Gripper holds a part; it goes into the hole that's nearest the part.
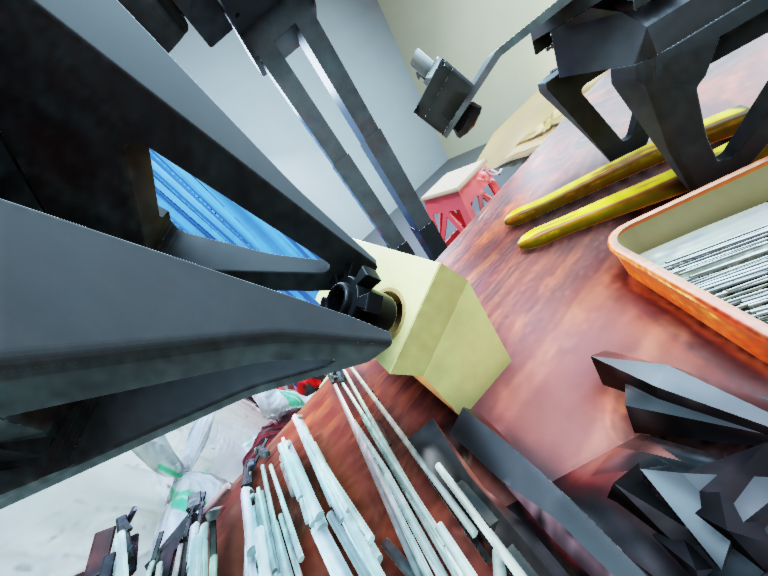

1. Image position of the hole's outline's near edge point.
(401, 320)

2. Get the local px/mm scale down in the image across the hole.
2.8

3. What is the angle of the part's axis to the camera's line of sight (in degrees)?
49°

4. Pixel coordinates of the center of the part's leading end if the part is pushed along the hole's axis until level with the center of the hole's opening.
(389, 316)

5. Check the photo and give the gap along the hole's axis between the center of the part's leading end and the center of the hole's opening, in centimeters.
0.26 cm

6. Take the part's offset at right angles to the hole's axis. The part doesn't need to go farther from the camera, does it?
Yes, it does.

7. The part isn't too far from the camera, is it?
No, it isn't.

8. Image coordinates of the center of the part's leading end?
(384, 315)

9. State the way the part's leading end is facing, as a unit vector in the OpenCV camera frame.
[0.72, 0.28, 0.63]

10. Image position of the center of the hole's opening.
(383, 315)

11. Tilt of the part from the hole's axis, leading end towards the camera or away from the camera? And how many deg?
towards, 1°

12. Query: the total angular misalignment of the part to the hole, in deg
1°
